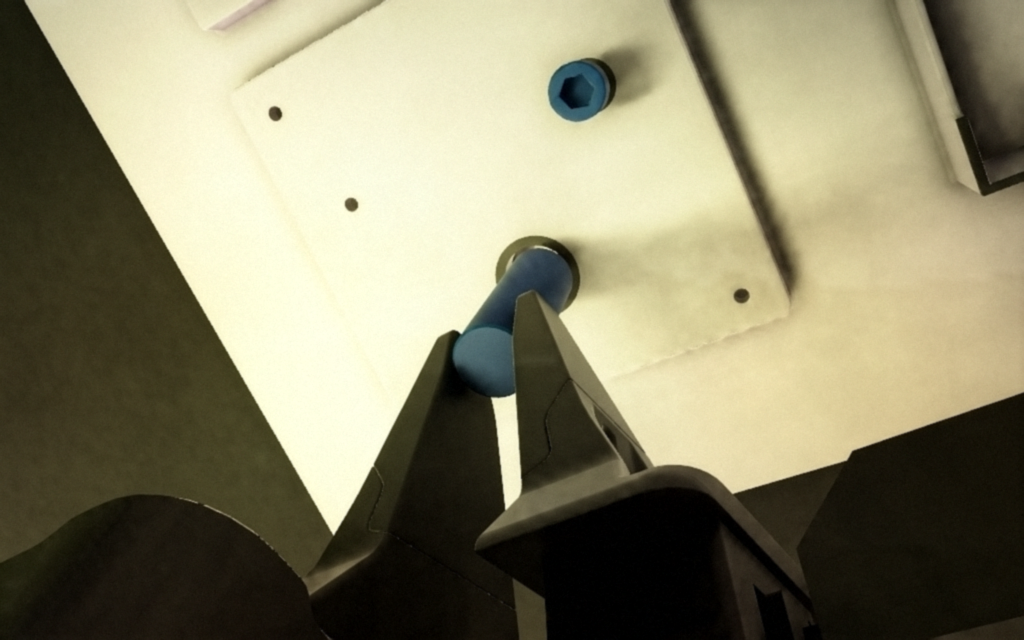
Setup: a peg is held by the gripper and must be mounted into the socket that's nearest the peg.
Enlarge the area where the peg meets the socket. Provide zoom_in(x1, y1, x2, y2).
zoom_in(410, 200, 630, 420)
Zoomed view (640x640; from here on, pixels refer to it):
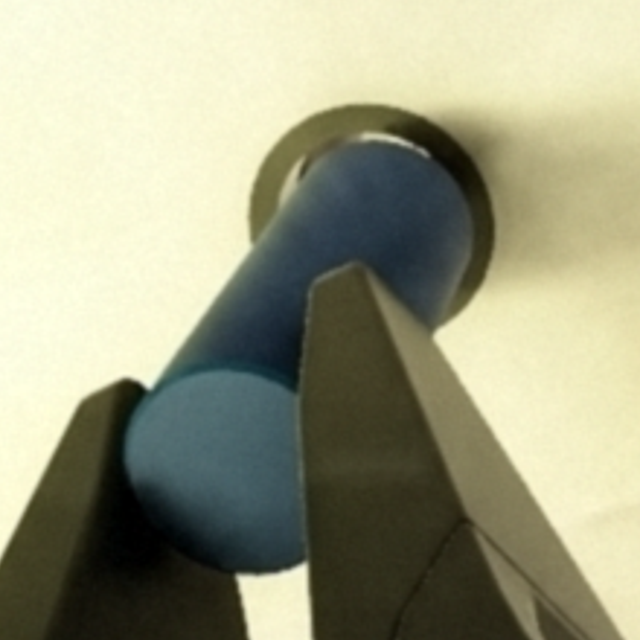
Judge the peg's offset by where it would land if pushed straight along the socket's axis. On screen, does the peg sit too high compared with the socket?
Yes
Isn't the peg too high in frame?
Yes
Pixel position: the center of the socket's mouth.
(370,226)
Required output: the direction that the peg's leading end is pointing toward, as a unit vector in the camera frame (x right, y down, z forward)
[0.23, -0.38, 0.89]
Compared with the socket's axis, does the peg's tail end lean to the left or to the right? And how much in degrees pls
Left, 1°
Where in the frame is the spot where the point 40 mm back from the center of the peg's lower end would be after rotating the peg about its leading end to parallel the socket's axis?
(276,383)
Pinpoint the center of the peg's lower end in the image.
(381,227)
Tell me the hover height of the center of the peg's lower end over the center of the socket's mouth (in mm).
6.2 mm
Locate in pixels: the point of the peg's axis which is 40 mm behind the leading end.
(268,417)
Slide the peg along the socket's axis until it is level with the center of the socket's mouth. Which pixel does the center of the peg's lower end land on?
(394,208)
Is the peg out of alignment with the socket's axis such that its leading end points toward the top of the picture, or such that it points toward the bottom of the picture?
Up
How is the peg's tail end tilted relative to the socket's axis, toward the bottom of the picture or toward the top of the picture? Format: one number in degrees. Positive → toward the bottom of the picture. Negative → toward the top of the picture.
4
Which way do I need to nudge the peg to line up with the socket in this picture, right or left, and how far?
Left, 2.2 mm
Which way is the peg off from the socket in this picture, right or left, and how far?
Right, 2.2 mm
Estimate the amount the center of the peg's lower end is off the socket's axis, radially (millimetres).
2.8 mm
